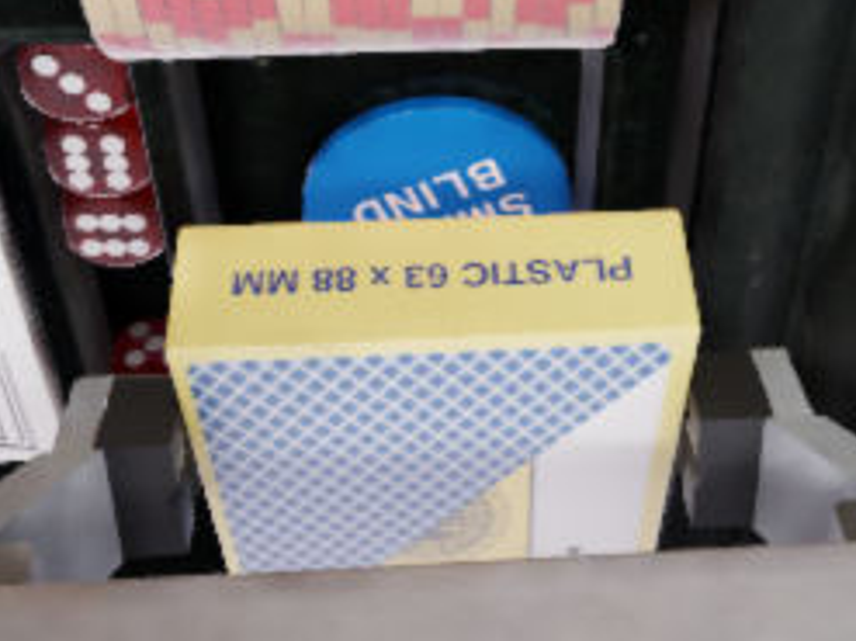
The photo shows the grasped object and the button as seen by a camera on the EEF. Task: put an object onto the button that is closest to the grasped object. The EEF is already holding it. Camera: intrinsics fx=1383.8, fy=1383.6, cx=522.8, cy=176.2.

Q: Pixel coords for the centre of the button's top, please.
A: (438, 212)

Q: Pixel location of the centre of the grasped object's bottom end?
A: (439, 405)

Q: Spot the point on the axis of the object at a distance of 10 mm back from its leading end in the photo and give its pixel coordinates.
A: (441, 462)

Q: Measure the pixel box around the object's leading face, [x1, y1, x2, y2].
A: [178, 206, 680, 553]

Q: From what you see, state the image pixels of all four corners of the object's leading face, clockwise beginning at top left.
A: (178, 224), (680, 206), (626, 535), (260, 553)

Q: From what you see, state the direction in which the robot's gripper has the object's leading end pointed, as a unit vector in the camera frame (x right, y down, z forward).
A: [-0.07, -0.74, 0.67]

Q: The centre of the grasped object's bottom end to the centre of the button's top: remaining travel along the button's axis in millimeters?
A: 47 mm

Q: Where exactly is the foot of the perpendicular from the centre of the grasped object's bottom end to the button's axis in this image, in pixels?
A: (447, 422)

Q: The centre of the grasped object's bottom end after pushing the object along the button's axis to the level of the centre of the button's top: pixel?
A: (432, 196)

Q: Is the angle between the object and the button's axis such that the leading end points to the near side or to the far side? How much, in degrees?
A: 6 degrees to the near side

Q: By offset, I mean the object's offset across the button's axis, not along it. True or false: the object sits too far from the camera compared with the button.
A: False

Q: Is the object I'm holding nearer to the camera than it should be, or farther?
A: It's nearer than it should be.

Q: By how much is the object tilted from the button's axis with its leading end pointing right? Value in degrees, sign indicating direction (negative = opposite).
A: 0

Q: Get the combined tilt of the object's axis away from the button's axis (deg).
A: 6
